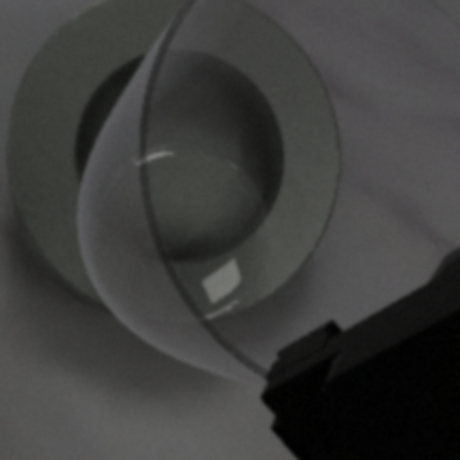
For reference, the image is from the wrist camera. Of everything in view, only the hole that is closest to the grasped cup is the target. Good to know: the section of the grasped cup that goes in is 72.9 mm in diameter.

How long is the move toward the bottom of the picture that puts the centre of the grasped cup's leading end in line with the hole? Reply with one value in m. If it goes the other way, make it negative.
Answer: -0.0266
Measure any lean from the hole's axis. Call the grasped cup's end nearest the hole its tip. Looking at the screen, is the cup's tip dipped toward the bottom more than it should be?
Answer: Yes
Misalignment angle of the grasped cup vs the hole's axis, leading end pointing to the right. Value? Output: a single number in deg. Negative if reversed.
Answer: -2
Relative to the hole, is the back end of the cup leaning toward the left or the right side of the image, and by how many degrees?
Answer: Toward the right side, 2 degrees
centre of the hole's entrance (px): (183, 157)
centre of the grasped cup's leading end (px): (182, 234)
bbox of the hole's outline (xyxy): [74, 49, 284, 263]
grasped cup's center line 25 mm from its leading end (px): (199, 227)
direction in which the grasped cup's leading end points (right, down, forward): [-0.30, 0.03, 0.95]
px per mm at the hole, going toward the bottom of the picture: 2.9
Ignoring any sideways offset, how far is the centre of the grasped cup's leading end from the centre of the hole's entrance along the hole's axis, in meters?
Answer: Hard to tell when looking along the axis: roughly 0.0000 to 0.0270 m. A look from the side would settle it.
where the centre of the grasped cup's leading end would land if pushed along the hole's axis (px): (177, 233)
